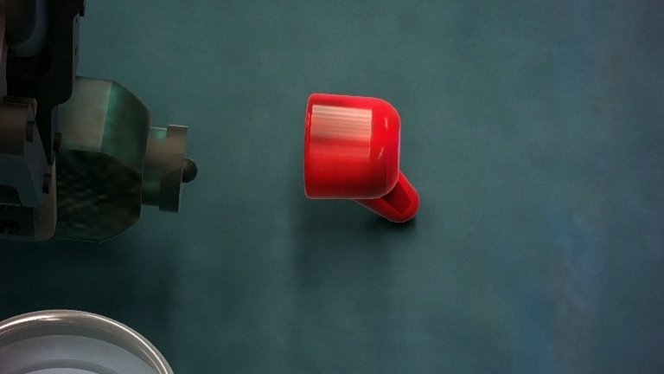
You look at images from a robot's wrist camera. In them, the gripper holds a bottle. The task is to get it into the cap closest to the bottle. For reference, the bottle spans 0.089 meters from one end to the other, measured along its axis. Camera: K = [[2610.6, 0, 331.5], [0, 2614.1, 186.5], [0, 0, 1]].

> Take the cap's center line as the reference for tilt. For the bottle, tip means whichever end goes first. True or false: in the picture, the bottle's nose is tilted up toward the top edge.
False
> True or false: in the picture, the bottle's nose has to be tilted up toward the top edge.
True
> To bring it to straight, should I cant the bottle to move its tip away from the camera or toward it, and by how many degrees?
Tip toward the camera, 4°
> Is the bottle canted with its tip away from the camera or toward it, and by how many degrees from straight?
Tip away from the camera, 4°
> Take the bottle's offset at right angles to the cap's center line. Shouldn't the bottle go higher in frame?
Yes
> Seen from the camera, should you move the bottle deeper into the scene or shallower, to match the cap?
Deeper
